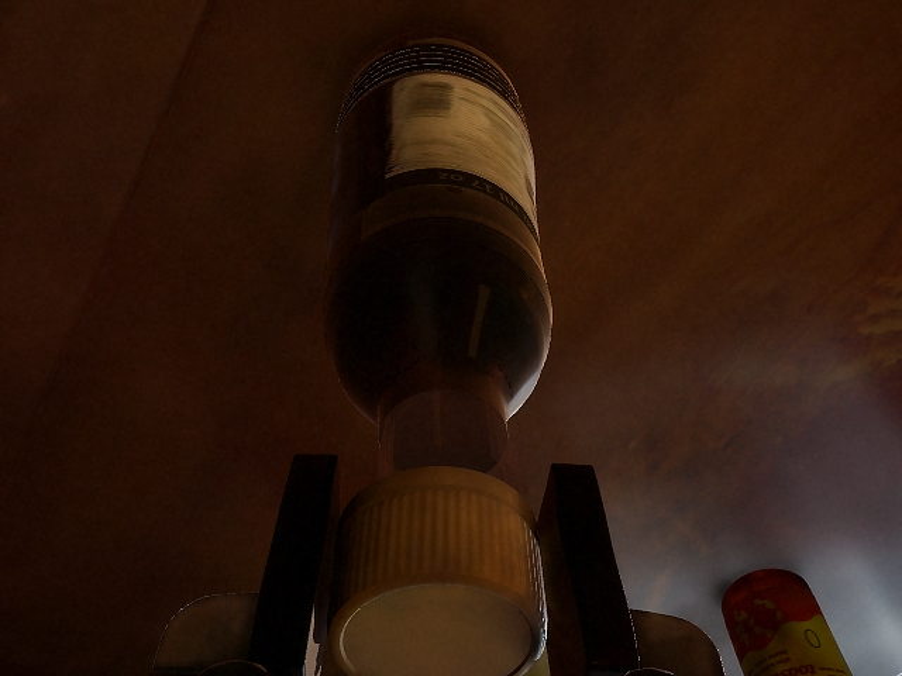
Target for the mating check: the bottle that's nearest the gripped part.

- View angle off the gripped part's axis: 50°
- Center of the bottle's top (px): [451, 502]
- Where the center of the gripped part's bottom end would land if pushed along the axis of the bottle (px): [435, 490]
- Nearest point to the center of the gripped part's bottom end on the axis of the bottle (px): [453, 549]
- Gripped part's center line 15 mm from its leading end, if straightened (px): [440, 616]
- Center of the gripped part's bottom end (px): [437, 537]
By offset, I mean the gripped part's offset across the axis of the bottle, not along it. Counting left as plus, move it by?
-2.7 mm
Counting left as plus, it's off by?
2.7 mm
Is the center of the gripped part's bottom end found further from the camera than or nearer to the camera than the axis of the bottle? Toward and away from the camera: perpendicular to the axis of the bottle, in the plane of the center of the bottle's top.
Nearer
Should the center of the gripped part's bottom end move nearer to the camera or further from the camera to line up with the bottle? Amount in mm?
3.2 mm further
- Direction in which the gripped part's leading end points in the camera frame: [-0.02, -0.58, 0.81]
